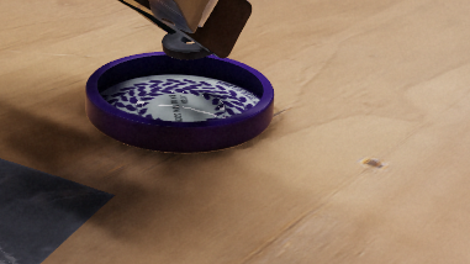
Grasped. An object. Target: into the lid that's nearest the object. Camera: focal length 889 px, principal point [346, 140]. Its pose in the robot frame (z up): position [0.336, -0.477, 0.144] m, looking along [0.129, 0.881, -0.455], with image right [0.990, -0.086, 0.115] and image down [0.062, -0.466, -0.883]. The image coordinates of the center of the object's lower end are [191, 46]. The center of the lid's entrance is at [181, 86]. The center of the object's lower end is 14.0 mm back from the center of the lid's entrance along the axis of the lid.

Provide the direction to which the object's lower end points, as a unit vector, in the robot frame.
[0.13, 0.10, -0.99]
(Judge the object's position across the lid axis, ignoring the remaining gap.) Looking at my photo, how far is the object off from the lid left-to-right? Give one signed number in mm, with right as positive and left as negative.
+3.0 mm
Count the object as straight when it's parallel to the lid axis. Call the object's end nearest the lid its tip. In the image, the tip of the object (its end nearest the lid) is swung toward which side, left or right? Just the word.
right
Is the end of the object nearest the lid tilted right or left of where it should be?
right
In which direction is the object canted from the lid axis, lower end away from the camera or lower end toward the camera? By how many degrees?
Away, 5 degrees
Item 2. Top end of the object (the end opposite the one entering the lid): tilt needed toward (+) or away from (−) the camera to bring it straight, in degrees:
-5°
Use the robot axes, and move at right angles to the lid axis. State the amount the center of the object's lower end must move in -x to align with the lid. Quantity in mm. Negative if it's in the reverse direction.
2.8
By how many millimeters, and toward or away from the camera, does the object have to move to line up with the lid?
3.5 mm toward the camera.
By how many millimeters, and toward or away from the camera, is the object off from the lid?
3.5 mm away from the camera.
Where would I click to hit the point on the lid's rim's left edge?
[97, 82]
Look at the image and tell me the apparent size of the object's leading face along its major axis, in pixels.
58 px
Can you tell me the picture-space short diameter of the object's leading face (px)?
26 px
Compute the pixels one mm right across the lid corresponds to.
2.9
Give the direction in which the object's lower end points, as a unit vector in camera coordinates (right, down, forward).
[0.01, 0.83, 0.55]
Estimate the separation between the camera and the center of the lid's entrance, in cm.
32.2 cm
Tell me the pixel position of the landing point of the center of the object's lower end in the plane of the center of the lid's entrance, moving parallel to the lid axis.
[190, 82]
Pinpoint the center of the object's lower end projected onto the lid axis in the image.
[183, 49]
